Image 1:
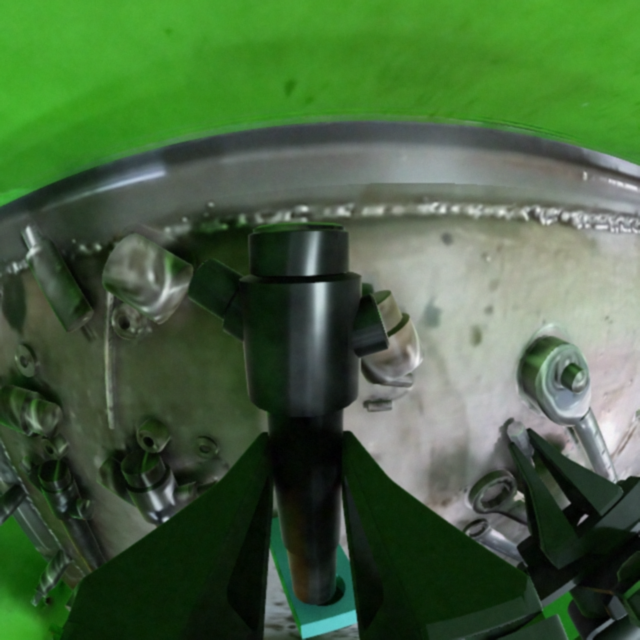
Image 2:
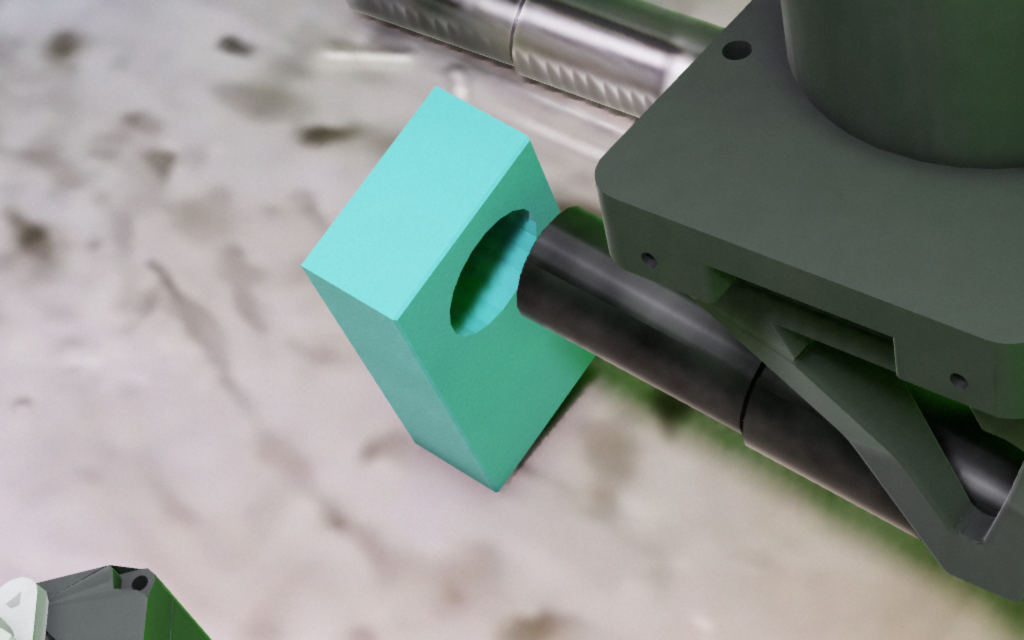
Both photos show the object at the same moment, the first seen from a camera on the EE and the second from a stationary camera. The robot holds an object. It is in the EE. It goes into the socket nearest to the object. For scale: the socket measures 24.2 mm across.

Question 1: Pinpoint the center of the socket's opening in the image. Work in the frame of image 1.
(322, 587)
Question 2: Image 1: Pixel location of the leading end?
(314, 588)
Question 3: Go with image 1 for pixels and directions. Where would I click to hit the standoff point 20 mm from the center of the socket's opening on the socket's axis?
(322, 568)
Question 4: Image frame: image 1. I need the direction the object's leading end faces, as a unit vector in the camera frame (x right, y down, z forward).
[0.02, 0.97, 0.23]
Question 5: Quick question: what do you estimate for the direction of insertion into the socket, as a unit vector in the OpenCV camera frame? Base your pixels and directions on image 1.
[-0.01, 0.98, 0.22]
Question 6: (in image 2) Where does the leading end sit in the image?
(549, 260)
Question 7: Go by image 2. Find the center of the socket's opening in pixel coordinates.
(493, 272)
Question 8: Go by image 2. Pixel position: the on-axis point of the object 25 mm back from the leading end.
(672, 325)
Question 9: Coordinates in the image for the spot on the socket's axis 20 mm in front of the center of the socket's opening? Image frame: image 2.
(588, 326)
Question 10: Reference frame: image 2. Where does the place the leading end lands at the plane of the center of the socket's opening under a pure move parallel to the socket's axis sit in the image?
(507, 236)
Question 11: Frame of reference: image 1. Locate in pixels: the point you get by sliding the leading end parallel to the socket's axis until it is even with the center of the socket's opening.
(314, 596)
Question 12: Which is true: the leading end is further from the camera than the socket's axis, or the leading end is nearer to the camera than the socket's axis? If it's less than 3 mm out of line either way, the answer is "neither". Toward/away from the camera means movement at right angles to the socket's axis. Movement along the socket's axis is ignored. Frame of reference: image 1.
nearer
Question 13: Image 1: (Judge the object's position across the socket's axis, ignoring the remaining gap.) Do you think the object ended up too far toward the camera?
Yes
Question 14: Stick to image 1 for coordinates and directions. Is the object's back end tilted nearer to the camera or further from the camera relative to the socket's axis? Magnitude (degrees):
nearer, 1°
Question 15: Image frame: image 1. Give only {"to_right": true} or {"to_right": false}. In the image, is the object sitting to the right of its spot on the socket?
{"to_right": false}
